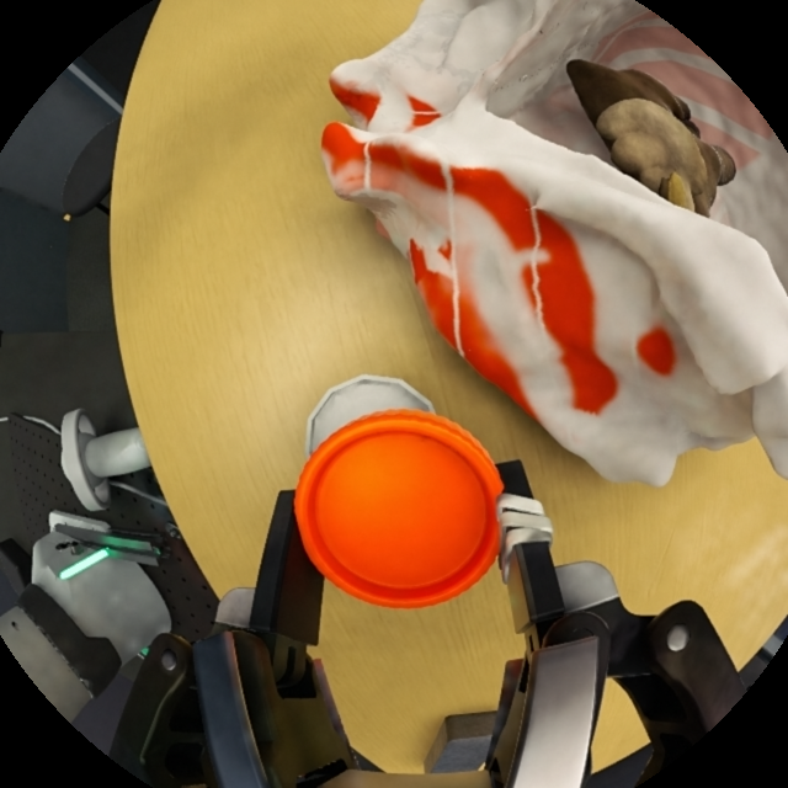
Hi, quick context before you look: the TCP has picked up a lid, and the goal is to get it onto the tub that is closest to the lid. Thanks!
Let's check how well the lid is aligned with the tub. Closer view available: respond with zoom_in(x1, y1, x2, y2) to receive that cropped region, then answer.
zoom_in(190, 260, 560, 630)
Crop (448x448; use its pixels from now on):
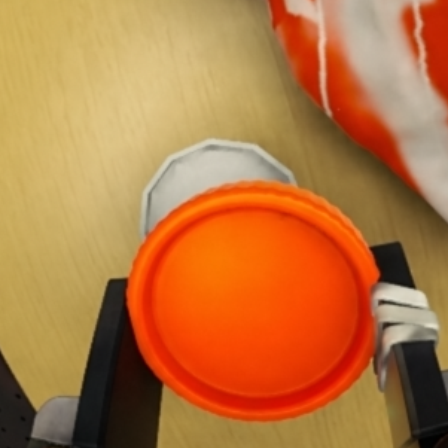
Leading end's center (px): (256, 301)
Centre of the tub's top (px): (222, 225)
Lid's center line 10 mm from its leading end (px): (250, 321)
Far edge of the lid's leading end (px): (241, 397)
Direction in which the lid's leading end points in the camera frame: [0.13, -0.02, 0.99]
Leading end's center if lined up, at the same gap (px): (213, 250)
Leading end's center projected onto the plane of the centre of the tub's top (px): (255, 266)
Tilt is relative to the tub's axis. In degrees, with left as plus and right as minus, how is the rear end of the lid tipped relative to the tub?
+7°
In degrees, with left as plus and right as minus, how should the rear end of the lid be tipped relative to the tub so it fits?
-7°
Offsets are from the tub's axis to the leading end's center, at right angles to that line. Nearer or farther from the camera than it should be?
farther
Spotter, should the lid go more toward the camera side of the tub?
Yes
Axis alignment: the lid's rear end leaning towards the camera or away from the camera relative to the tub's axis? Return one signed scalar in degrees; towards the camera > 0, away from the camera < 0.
1
